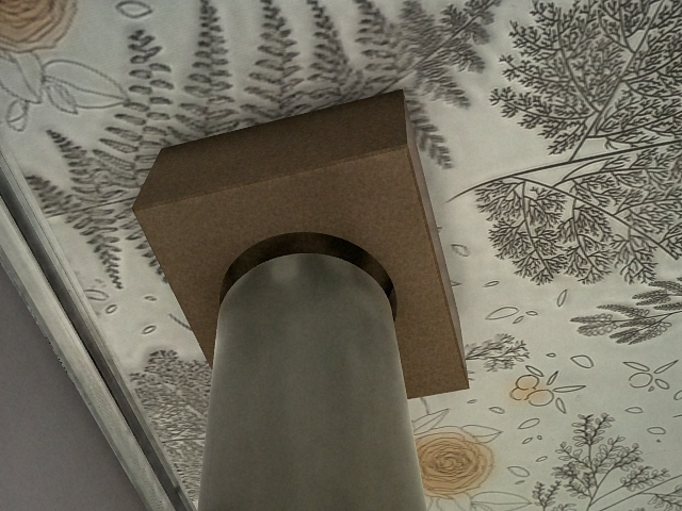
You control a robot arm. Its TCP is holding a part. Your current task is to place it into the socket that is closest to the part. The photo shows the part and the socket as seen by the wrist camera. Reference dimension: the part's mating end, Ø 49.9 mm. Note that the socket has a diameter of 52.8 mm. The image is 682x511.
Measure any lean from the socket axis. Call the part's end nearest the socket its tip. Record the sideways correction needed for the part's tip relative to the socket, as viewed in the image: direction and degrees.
Right, 5.3°
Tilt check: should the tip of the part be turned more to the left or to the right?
right
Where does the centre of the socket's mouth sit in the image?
x=308, y=306
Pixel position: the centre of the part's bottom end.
x=305, y=321
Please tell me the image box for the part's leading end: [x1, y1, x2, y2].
[219, 251, 390, 383]
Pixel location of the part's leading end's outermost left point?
x=219, y=317
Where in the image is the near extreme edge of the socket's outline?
x=316, y=232
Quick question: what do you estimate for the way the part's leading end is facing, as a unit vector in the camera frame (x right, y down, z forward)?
[-0.06, -0.57, 0.82]
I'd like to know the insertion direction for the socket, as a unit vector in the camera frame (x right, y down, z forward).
[0.03, -0.56, 0.82]
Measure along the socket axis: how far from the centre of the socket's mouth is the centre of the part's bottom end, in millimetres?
7.5 mm
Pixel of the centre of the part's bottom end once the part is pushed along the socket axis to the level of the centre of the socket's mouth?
x=307, y=305
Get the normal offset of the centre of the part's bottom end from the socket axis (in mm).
0.6 mm
